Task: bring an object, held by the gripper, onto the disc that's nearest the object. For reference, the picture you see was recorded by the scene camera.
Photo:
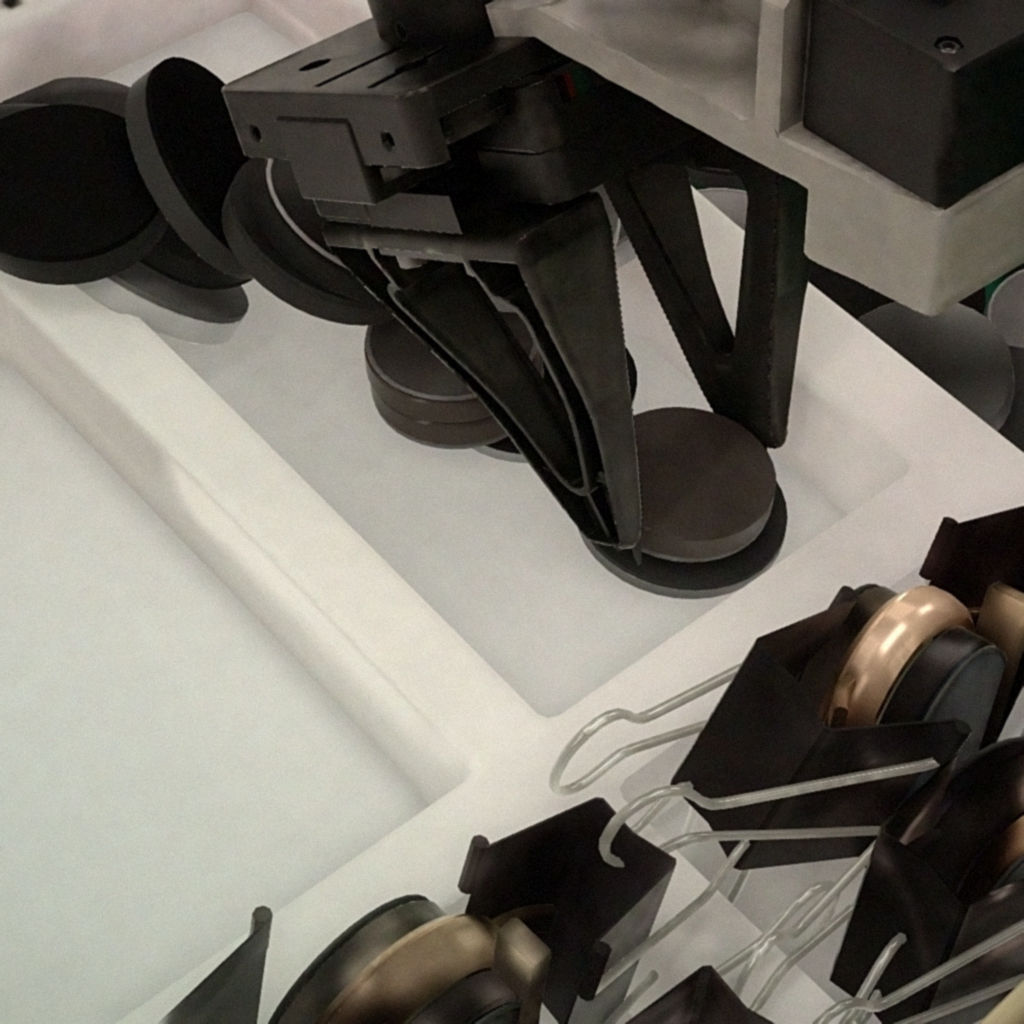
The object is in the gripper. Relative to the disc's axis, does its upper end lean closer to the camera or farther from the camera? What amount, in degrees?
Farther, 1 degree
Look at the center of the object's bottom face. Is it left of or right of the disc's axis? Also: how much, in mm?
0 mm
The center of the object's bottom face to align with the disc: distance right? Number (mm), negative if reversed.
0
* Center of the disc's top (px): (681, 504)
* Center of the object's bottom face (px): (682, 495)
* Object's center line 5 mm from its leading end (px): (685, 478)
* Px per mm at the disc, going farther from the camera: 3.9
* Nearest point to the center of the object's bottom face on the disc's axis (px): (682, 495)
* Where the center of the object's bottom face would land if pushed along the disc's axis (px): (680, 504)
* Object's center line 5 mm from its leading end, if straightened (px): (684, 478)
